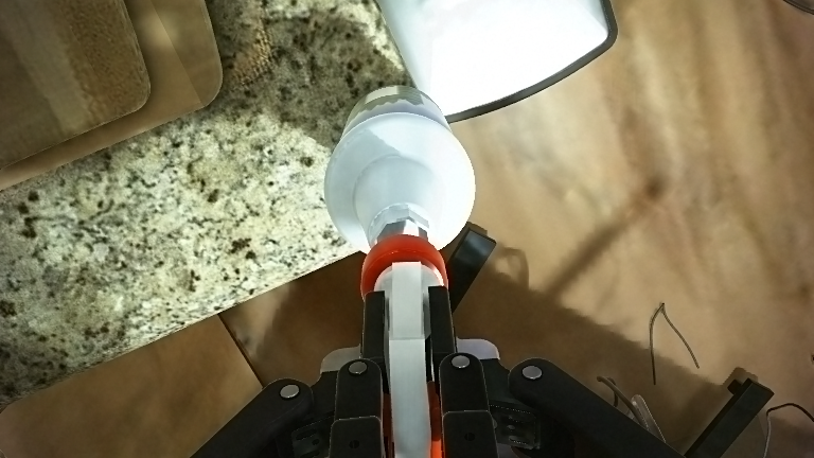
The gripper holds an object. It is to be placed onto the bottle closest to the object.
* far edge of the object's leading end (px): [405, 310]
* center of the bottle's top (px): [402, 246]
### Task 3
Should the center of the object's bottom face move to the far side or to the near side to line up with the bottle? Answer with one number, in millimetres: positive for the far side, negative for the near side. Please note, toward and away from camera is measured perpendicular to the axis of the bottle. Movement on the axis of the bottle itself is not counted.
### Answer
-2.2
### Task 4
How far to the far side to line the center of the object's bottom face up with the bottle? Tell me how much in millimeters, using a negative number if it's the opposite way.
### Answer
-2.2
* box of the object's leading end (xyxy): [362, 234, 445, 310]
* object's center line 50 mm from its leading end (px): [407, 337]
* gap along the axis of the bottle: 23.7 mm
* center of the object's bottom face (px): [403, 273]
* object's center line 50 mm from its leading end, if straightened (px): [407, 335]
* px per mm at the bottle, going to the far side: 2.2
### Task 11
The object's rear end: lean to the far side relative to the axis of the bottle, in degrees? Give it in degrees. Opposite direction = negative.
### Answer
1
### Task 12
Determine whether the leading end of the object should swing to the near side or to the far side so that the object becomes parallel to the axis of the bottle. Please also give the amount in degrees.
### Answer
far side, 1 degree
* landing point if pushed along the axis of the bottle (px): [402, 251]
